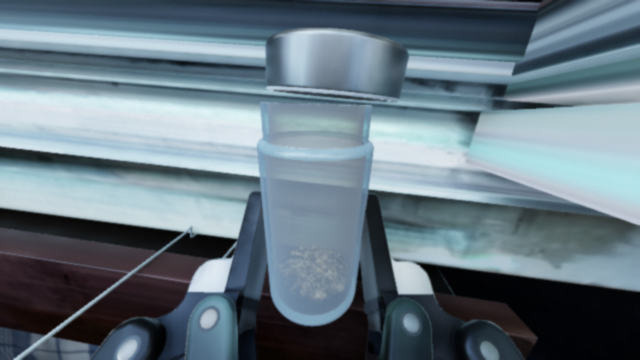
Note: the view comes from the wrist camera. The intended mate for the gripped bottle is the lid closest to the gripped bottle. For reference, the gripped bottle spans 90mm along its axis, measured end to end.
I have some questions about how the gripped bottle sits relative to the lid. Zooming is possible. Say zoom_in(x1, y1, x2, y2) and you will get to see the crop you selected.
zoom_in(180, 50, 480, 350)
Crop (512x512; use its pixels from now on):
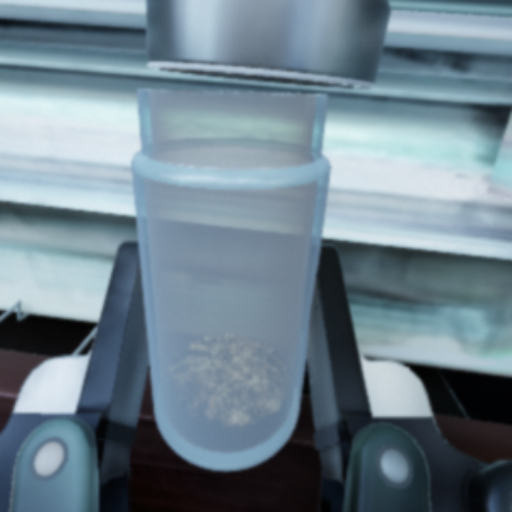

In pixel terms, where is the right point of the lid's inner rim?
(358, 87)

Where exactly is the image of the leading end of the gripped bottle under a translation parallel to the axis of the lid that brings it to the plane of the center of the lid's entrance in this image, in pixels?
(234, 76)

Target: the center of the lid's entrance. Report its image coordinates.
(259, 78)

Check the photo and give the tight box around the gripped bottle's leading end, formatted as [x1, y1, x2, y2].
[136, 89, 328, 94]

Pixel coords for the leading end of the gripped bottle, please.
(233, 91)

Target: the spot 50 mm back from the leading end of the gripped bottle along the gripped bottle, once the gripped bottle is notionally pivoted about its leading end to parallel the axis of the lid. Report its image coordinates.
(218, 296)

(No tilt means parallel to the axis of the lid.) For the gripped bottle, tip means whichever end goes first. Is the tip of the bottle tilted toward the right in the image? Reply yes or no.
no

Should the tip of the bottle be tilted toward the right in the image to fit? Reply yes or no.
yes

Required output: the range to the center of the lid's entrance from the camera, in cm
7.4 cm

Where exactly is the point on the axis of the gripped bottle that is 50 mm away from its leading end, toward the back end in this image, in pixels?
(229, 297)

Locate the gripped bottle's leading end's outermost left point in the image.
(140, 89)

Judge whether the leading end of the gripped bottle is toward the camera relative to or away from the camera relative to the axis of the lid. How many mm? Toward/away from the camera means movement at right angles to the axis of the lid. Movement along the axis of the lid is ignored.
Hard to tell from this view: probably between 19.0 mm toward and 10.0 mm away. A closer look or another angle would help.
